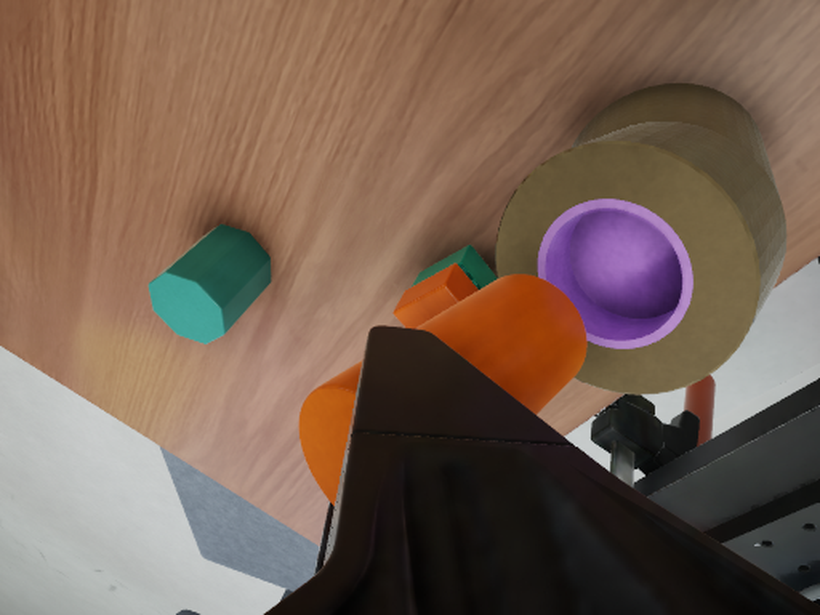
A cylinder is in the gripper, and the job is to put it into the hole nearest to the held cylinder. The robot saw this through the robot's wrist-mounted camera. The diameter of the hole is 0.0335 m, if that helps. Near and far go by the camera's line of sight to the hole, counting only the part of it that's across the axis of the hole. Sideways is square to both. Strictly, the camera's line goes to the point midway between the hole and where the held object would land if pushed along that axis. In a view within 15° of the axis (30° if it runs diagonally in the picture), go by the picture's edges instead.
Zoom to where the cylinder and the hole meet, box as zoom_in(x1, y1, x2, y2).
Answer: zoom_in(360, 80, 750, 470)
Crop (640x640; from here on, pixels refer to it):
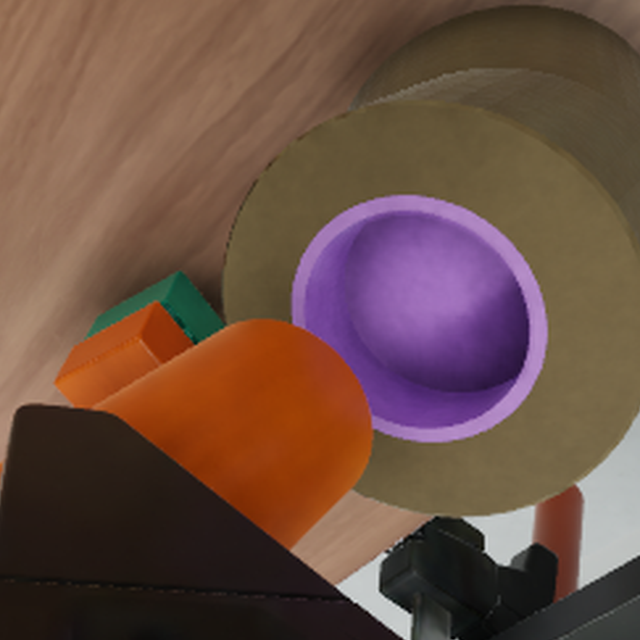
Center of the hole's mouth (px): (408, 323)
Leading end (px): (278, 413)
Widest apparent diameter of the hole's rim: 234 px
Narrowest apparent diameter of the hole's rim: 208 px
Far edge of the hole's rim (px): (333, 384)
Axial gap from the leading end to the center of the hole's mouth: 18.9 mm
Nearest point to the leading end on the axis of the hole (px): (355, 368)
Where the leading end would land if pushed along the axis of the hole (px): (334, 368)
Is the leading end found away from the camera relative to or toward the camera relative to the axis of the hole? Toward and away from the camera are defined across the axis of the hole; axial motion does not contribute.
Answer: Away
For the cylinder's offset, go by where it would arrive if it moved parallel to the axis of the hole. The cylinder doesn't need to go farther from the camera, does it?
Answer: No, it doesn't.
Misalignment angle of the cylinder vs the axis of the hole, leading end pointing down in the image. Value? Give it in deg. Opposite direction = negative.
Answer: 0.6
